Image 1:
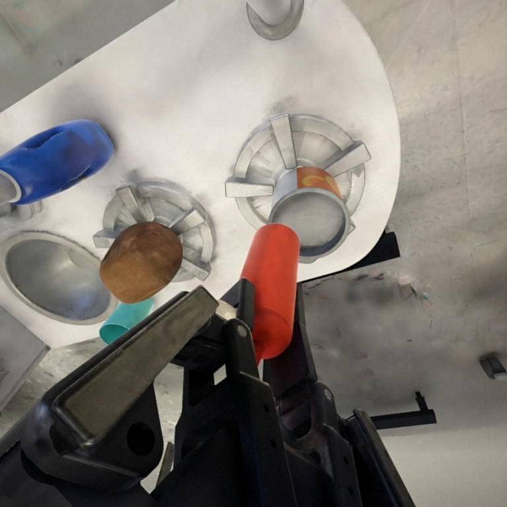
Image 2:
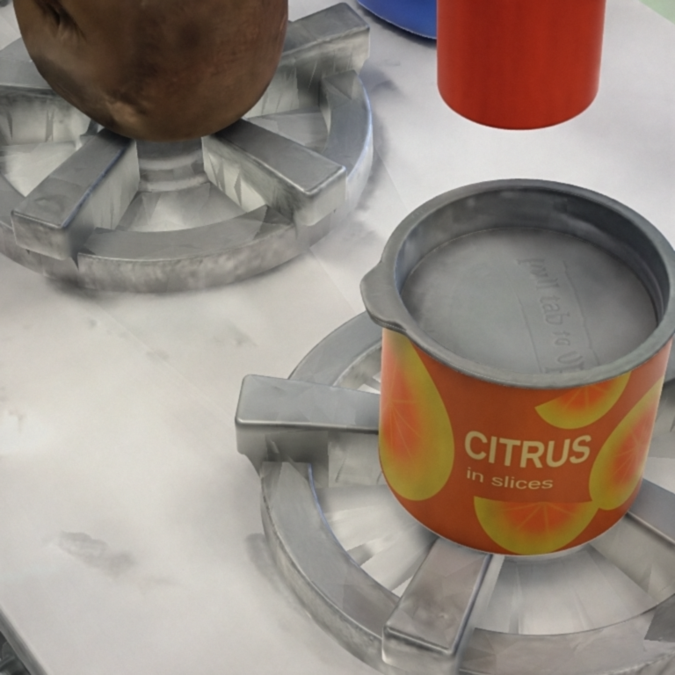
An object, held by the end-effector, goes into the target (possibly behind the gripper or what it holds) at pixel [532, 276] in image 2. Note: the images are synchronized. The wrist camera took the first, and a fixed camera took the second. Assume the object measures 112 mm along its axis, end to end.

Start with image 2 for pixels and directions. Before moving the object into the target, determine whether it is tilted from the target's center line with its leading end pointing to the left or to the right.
right
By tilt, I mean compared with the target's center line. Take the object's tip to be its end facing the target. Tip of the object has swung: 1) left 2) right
2
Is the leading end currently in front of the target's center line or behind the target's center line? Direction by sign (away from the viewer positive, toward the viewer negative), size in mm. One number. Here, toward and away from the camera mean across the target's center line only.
24
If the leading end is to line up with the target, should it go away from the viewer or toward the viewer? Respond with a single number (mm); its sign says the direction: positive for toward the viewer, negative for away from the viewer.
24
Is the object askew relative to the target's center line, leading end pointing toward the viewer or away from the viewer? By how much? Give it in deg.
4° toward
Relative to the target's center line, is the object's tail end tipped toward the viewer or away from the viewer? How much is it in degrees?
4° away
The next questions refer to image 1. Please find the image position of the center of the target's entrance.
(308, 226)
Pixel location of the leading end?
(276, 242)
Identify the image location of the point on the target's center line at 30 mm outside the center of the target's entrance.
(311, 245)
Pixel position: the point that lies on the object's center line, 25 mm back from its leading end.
(272, 263)
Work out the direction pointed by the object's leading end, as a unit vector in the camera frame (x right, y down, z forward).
[0.18, -0.56, 0.81]
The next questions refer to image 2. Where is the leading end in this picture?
(517, 88)
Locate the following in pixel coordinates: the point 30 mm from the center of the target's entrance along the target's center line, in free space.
(544, 169)
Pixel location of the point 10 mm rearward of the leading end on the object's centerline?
(519, 47)
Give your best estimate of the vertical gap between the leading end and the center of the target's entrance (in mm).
31
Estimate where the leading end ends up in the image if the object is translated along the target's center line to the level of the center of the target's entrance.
(506, 199)
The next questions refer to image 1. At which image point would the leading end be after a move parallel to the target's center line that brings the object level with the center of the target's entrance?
(277, 222)
